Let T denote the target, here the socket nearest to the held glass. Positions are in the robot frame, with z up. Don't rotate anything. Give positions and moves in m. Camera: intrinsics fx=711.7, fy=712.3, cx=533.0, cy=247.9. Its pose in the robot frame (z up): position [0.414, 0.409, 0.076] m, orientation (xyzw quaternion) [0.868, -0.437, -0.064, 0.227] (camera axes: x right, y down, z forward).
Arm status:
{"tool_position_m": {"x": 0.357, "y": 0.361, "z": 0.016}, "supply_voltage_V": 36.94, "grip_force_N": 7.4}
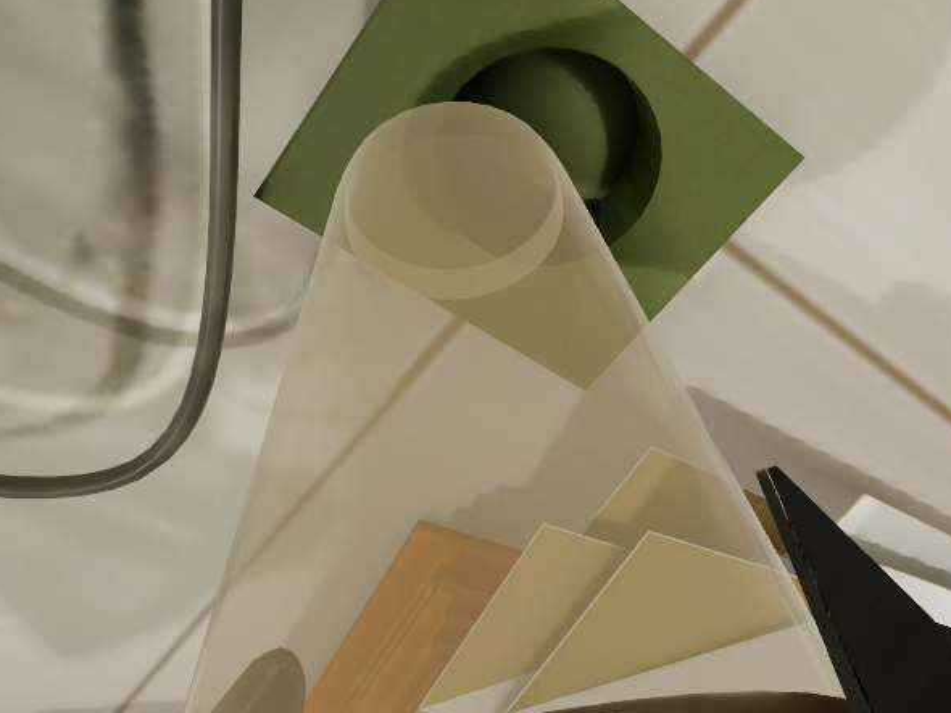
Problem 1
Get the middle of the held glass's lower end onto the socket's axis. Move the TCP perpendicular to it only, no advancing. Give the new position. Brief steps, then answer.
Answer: Now at {"x": 0.357, "y": 0.361, "z": 0.016}
Move by {"x": 0.012, "y": -0.015, "z": 0.000}
x: 0.357 + 0.012 = 0.369
y: 0.361 - 0.015 = 0.346
z: 0.016 + 0.000 = 0.016
Answer: {"x": 0.369, "y": 0.346, "z": 0.016}

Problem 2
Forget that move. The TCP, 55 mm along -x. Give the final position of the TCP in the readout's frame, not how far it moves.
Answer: {"x": 0.302, "y": 0.361, "z": 0.016}
